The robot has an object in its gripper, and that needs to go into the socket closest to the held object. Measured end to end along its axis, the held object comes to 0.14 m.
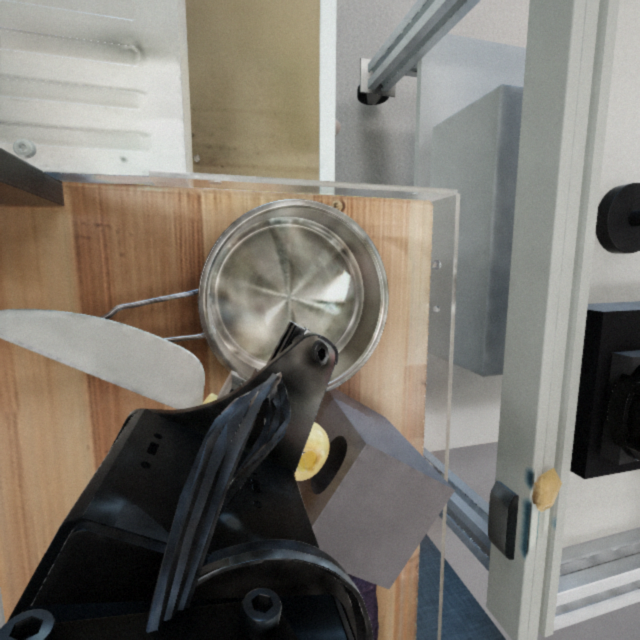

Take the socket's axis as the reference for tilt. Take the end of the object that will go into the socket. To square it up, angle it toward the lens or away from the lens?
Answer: Away from the lens
